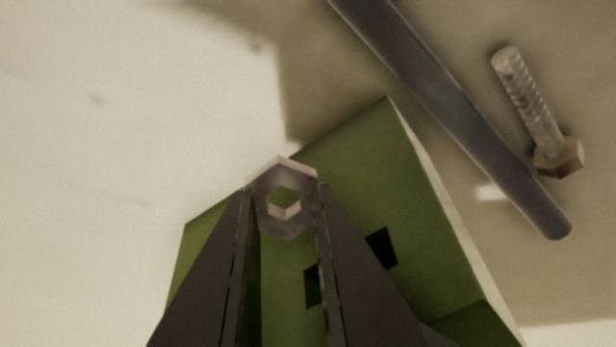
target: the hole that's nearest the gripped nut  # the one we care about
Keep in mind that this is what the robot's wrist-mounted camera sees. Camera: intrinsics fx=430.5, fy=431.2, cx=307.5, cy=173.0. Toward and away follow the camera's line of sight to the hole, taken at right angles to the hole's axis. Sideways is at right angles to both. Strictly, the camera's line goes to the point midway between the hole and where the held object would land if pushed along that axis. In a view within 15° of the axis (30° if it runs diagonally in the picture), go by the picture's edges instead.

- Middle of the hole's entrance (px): [346, 267]
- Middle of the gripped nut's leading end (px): [304, 223]
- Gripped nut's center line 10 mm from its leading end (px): [263, 174]
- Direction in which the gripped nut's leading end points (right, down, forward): [0.59, 0.75, 0.29]
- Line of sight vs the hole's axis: 46.9°
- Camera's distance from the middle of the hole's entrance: 7.0 cm
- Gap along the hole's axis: 9.7 mm
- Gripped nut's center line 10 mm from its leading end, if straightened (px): [263, 183]
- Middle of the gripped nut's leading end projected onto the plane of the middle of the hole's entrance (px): [339, 257]
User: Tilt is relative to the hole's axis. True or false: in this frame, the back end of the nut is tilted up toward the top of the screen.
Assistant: True
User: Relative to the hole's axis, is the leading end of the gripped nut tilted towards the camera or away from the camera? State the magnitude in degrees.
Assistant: 13.3° towards
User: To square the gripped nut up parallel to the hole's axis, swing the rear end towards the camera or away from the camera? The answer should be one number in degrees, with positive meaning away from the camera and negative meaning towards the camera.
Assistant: -13.3
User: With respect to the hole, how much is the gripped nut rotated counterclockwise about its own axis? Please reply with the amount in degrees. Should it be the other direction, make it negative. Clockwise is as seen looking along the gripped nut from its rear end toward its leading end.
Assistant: 9.7
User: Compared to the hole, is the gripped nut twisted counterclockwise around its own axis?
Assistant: Yes
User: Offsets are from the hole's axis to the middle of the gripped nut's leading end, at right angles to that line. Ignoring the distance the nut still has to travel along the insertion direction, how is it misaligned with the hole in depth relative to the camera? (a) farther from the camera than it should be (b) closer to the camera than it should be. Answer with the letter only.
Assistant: a
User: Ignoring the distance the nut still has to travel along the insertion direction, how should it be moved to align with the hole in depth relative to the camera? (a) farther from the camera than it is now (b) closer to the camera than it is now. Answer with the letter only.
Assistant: b
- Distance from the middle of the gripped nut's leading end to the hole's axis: 2.8 mm
